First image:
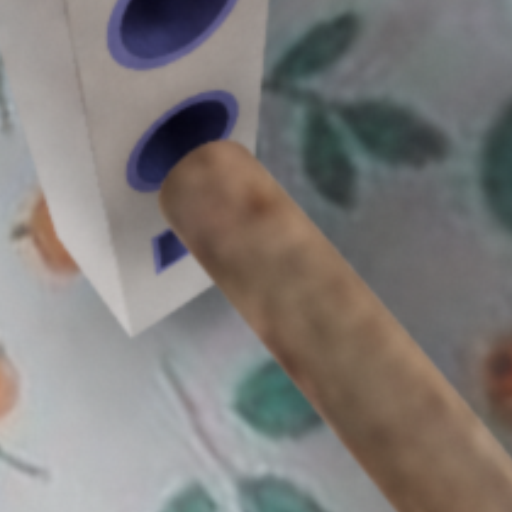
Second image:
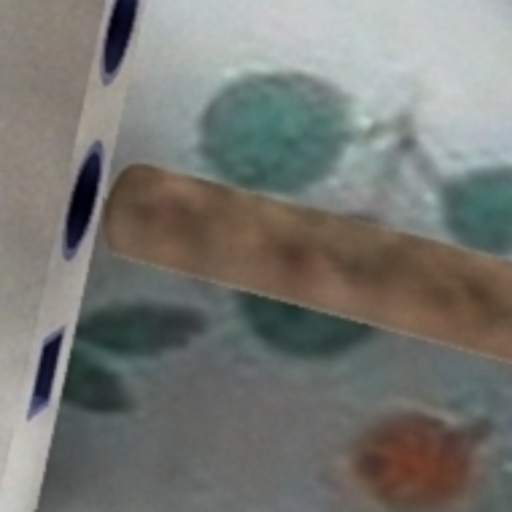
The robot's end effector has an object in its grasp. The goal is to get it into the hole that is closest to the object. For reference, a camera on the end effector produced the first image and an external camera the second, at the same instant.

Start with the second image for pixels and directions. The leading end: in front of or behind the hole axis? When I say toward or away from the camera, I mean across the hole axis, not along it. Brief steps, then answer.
The second image: leading end at [107, 203], hole at [83, 200]
The first image: leading end at [190, 165], hole at [183, 142]
Let g be the gap along the axis, d the offset away from the second image's camera, and s the offset downward in the second image
s ≈ -0.6 mm
In the second image it looks 4.3 mm out along the axis: 0.98 g + 0.22 d = 4.3
In the first image it looks -1.6 mm across the axis (right is positive): 0.84 d - 0.55 s = -1.6
Solving: g = 4.9 mm, d = -2.3 mm
Final answer: in front

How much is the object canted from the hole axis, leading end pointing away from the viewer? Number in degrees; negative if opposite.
0

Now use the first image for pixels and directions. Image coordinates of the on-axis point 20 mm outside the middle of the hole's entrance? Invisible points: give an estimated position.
[258, 230]

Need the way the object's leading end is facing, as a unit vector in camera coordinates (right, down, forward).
[-0.59, -0.75, 0.29]

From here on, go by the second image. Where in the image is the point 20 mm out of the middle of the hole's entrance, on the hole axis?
[190, 229]

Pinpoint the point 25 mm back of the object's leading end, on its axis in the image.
[241, 239]

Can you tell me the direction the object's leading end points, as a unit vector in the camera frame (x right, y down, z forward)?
[-0.94, -0.25, 0.22]

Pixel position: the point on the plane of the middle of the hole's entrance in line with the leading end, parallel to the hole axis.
[81, 196]

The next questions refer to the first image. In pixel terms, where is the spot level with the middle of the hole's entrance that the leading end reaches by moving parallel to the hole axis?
[172, 145]
